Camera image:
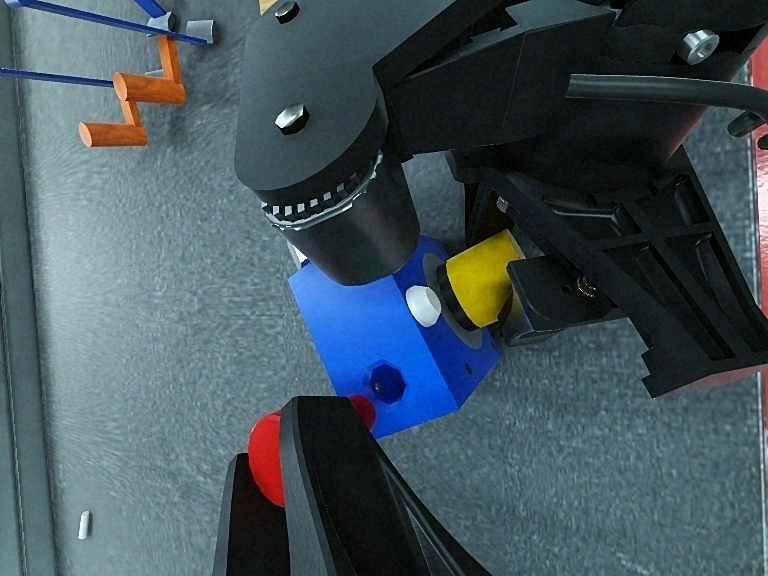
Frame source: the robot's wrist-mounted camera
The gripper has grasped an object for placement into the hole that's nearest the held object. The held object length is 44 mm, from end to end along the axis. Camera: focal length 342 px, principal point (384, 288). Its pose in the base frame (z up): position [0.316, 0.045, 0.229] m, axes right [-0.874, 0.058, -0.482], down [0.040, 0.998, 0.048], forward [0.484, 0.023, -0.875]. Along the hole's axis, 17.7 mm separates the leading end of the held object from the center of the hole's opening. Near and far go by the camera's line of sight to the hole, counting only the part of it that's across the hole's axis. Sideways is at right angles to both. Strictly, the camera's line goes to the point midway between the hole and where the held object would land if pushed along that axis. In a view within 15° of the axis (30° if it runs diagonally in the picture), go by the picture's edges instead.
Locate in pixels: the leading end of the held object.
(363, 411)
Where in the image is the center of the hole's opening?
(384, 385)
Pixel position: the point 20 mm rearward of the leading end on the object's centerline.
(330, 430)
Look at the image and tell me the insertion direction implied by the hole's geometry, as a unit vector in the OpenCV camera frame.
[0.48, -0.05, 0.87]
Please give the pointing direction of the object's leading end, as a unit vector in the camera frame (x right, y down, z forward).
[0.51, -0.02, 0.86]
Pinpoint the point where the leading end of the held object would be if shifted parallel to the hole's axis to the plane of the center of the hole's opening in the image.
(385, 396)
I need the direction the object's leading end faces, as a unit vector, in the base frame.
[-0.03, 0.03, -1.00]
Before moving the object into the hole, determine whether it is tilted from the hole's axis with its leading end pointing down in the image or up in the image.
Down
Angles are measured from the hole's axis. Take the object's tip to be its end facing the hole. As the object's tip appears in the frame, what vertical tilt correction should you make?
Tip tilted up
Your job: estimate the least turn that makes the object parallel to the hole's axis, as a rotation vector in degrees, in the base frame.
[-2, -2, 0]
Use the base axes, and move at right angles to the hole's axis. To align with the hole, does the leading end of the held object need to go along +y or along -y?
-y
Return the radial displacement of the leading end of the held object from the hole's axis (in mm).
4.8
